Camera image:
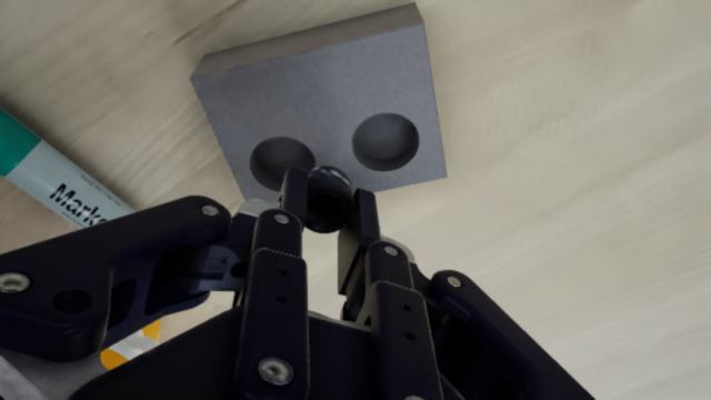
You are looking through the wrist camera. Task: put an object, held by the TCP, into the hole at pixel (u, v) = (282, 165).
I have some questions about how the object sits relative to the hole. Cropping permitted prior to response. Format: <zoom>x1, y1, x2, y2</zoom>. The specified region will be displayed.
<zoom>210, 60, 430, 280</zoom>
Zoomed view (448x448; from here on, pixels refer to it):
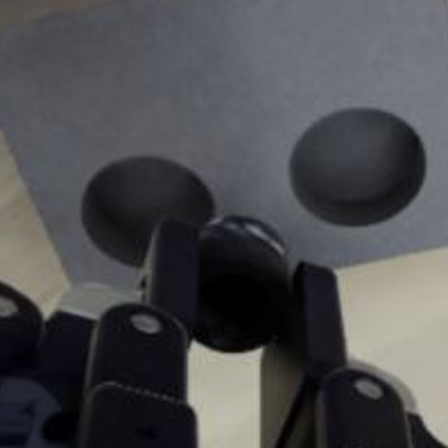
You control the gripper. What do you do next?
Tilt the object's back end 9° away from the viewer, pivoting on its leading end. Move the object 17.4 mm to the left. Then guide it straight in.
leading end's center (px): (235, 265)
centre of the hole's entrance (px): (148, 214)
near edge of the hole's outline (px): (153, 155)
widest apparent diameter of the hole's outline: 135 px
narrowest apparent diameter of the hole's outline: 112 px
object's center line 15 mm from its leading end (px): (233, 303)
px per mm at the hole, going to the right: 5.2
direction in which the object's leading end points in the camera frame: [-0.03, -0.45, 0.89]
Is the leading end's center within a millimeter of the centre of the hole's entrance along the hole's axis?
no
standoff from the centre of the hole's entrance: 13.2 mm
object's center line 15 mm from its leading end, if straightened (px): (233, 314)
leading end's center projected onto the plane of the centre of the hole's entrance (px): (237, 227)
